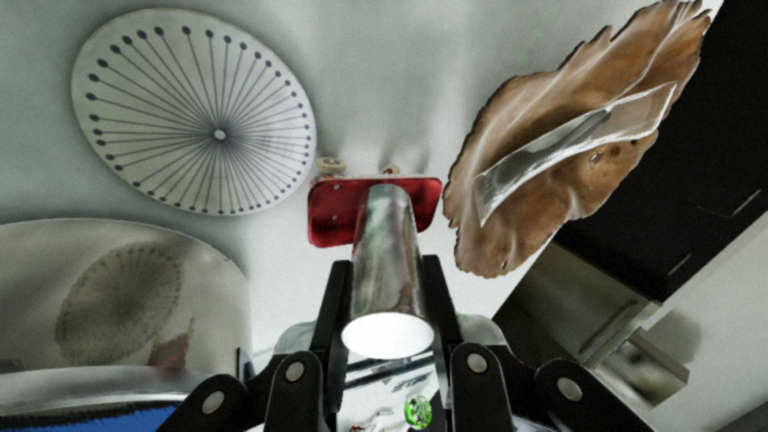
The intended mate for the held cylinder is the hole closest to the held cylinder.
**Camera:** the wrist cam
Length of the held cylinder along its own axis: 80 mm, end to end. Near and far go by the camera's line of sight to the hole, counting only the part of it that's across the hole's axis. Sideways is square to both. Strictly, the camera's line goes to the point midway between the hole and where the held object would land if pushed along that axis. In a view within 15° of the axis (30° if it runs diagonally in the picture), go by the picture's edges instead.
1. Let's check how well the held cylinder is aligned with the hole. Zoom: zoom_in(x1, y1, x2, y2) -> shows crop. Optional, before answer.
zoom_in(180, 22, 590, 432)
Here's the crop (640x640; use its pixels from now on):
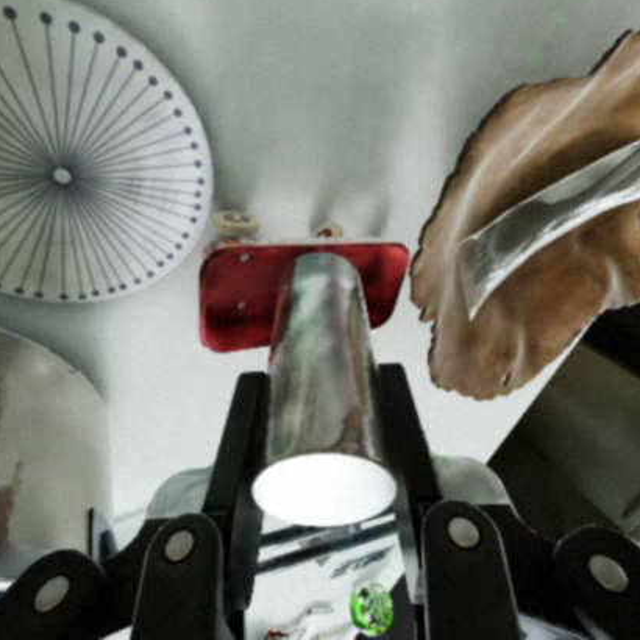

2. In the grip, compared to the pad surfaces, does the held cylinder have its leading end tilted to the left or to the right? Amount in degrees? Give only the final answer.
right, 0.1°

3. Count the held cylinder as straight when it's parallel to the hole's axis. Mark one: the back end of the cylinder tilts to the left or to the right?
left

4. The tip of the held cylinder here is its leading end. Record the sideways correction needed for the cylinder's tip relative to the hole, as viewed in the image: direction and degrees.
Left, 22.0°

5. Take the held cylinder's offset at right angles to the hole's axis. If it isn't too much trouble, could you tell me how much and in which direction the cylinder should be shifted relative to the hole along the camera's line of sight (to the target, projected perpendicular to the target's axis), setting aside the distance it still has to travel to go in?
11.6 mm away from the camera

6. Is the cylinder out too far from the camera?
No

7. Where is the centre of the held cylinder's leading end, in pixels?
[320, 287]

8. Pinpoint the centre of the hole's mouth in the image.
[315, 296]

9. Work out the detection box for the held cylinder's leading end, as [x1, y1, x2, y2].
[279, 251, 361, 319]

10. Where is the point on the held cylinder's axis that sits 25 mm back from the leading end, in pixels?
[321, 328]

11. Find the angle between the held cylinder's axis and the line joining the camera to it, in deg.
33.5°

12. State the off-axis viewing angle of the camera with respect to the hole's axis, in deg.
41.1°

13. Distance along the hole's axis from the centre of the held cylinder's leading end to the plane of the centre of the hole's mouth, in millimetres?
11.3 mm

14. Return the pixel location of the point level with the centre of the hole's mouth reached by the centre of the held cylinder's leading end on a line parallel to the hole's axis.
[308, 274]

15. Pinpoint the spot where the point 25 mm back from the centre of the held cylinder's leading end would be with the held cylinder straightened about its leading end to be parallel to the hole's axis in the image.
[352, 322]

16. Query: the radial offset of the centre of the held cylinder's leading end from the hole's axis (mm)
12.3 mm
